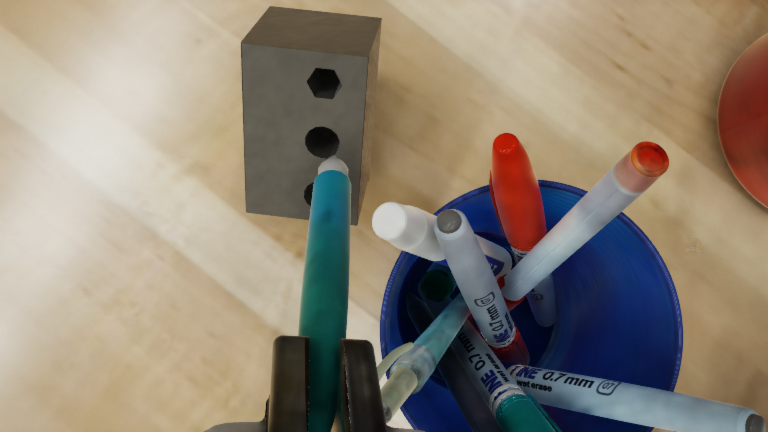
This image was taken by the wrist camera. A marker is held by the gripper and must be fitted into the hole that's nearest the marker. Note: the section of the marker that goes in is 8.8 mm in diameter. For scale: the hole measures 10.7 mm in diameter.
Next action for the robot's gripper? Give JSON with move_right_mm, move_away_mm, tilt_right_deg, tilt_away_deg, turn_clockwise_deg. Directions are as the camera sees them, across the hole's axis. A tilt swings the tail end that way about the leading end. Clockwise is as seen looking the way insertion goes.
{"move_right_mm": -4.8, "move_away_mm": -0.3, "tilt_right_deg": -8, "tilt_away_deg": -3, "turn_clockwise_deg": 0}

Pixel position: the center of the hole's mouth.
[322, 142]

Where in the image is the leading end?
[334, 156]

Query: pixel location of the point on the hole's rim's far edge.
[317, 157]

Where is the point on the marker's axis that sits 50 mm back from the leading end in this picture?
[326, 268]

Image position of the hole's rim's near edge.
[327, 127]

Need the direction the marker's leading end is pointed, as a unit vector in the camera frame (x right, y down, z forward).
[-0.02, -0.61, 0.79]

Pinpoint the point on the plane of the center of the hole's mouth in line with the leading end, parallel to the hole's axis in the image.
[337, 148]

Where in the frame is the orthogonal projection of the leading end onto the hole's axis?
[319, 150]

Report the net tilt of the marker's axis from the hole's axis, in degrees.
9 degrees
